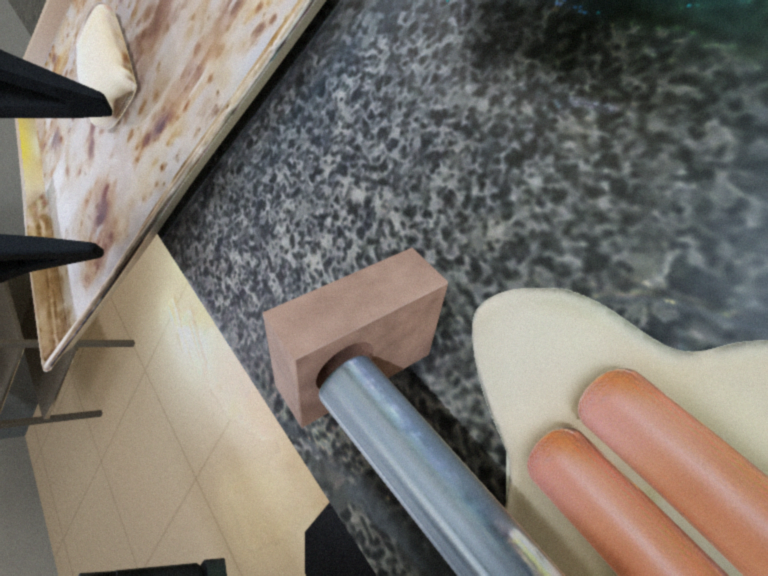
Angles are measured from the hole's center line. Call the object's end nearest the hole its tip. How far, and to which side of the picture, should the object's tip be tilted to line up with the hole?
3.5° to the right
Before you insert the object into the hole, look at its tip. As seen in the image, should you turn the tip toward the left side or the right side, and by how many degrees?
The right side, 3.5 degrees
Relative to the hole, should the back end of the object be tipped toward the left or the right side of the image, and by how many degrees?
Toward the left side, 3.5 degrees
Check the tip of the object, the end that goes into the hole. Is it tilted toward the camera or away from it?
Toward the camera
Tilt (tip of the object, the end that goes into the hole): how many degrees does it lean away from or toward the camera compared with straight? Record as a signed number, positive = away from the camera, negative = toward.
-4.0°
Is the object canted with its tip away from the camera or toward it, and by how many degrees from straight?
Tip toward the camera, 4.0°
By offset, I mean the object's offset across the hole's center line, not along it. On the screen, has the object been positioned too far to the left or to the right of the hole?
It has been positioned too far to the left.
